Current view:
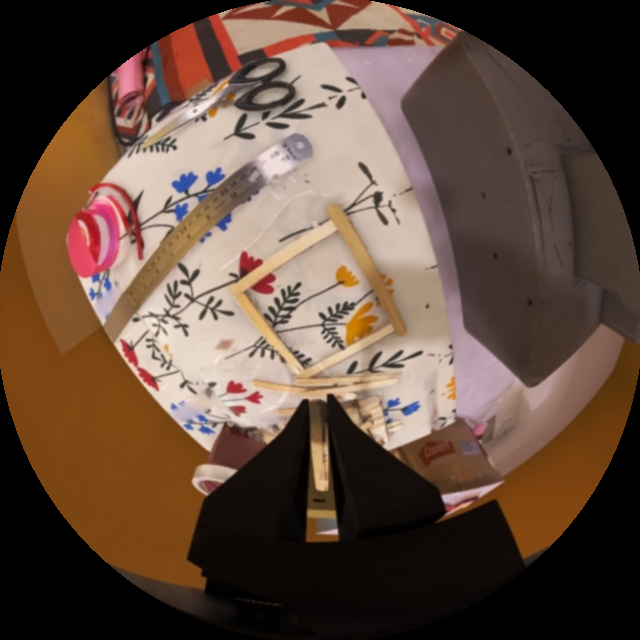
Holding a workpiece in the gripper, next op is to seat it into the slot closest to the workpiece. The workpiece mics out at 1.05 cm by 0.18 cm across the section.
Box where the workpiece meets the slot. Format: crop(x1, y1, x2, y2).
crop(270, 440, 370, 540)
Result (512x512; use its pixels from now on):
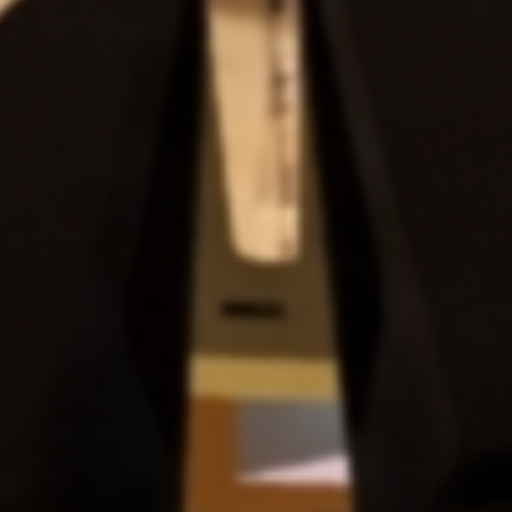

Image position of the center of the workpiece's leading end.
x=266, y=256

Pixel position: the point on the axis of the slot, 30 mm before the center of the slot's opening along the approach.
x=274, y=256

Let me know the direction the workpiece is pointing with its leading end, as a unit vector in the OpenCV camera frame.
[0.02, 0.90, 0.43]

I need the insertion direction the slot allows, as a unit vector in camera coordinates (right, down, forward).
[-0.12, 0.91, 0.40]

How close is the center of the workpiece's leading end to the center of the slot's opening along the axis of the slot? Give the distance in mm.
Unclear from this far: probably 17 to 42 mm. A closer look would settle it.

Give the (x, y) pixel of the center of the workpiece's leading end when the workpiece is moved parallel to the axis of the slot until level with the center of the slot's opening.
x=246, y=311

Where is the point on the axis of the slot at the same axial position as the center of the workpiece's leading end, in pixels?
x=274, y=255

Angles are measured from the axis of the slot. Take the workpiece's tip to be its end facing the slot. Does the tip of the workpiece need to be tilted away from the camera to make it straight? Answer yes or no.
no

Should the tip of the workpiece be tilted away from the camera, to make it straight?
No

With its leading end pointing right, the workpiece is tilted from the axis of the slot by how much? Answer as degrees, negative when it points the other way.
7

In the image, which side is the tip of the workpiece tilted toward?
Right

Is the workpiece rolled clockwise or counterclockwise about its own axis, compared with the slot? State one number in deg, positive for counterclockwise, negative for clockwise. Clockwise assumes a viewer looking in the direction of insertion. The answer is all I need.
-9
